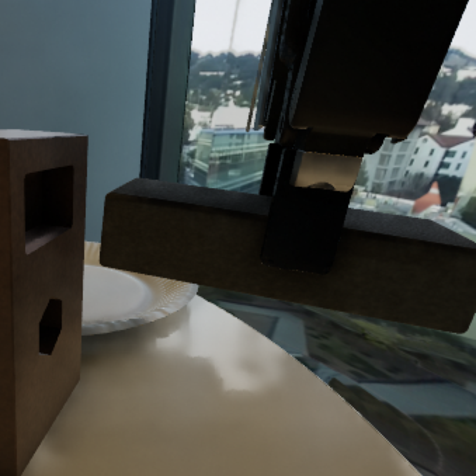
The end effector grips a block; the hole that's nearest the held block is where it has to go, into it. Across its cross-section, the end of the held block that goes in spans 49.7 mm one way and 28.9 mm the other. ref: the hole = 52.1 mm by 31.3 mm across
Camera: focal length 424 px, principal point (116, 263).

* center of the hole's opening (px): (52, 204)
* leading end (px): (116, 216)
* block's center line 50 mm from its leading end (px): (238, 236)
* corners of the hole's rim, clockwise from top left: (24, 174), (74, 163), (72, 227), (25, 256)
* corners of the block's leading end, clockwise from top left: (103, 192), (133, 175), (126, 234), (96, 266)
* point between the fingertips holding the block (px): (283, 252)
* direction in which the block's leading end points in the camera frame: [-0.96, -0.18, 0.20]
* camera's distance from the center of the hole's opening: 18.6 cm
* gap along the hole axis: 28.7 mm
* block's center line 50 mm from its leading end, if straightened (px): (239, 230)
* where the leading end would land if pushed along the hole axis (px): (53, 209)
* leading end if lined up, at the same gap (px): (116, 211)

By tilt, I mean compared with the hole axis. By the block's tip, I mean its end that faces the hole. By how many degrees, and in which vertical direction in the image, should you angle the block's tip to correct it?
3° down

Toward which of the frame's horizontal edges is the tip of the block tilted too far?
Toward the top edge

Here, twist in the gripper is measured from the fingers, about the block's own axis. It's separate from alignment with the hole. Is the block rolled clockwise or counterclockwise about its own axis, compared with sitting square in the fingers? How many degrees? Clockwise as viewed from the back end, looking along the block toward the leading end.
counterclockwise, 1°

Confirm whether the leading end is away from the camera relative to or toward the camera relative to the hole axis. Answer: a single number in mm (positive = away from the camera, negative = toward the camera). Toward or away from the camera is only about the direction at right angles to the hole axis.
1.6
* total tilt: 3°
